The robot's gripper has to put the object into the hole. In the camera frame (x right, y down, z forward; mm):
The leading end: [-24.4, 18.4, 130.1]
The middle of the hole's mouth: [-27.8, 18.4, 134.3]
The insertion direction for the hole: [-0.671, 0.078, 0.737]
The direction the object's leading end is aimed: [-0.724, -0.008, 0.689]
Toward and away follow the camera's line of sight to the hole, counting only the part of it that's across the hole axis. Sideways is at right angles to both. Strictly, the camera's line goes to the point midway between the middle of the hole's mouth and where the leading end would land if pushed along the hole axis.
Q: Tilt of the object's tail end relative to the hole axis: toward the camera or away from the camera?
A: away

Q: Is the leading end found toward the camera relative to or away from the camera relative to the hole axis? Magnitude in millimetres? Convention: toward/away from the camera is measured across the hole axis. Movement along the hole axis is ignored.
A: 0.3 mm toward

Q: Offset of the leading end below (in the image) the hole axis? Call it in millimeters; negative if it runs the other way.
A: 0.4

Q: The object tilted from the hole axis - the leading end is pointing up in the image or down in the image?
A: up
